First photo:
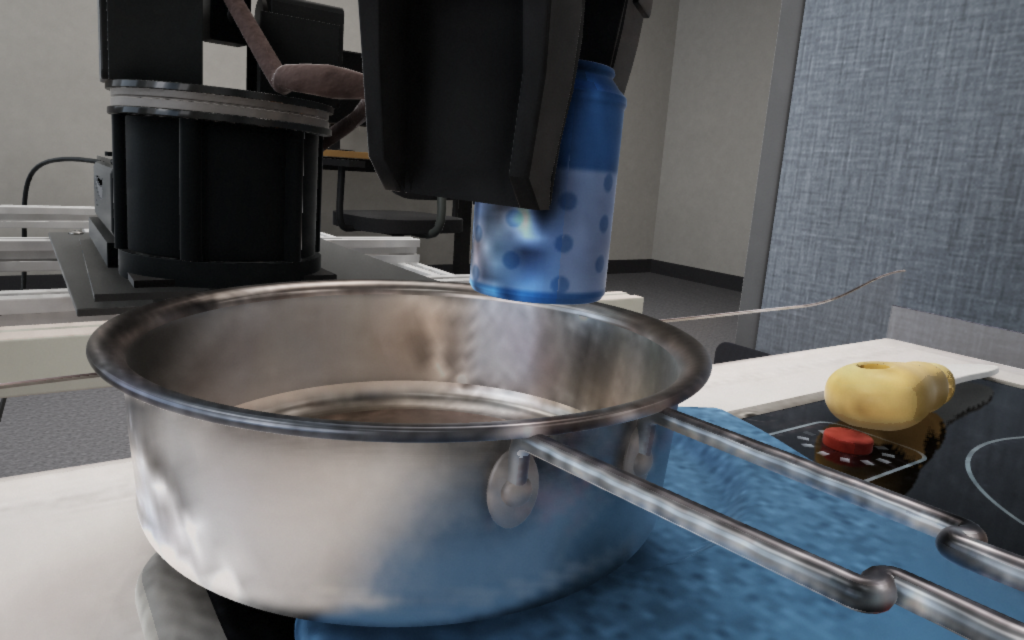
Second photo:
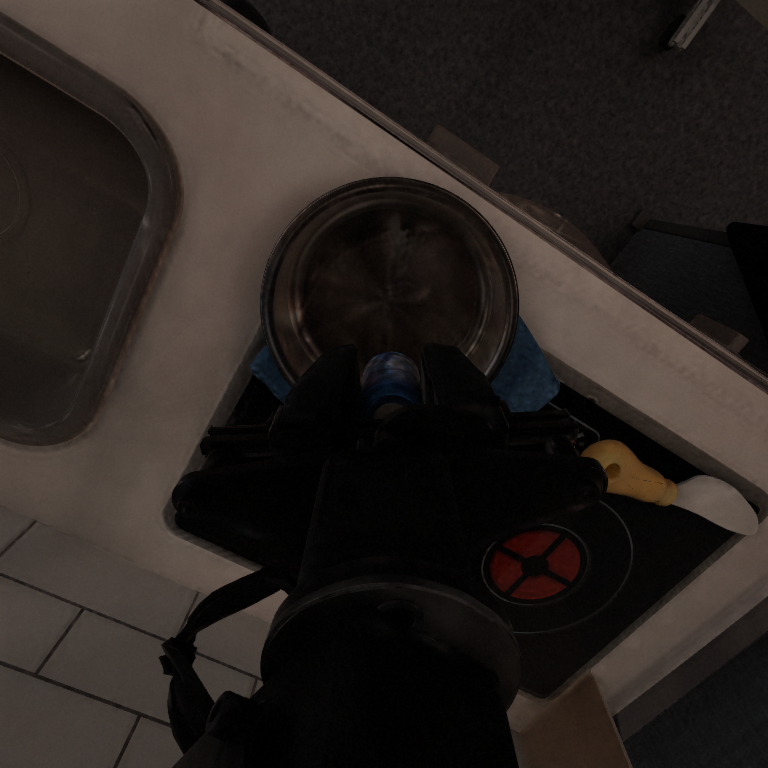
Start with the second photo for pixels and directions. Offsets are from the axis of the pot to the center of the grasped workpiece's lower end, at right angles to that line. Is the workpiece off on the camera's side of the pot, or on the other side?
the other side

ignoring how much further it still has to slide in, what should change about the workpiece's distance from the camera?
make it closer

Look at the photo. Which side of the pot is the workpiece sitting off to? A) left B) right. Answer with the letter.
B
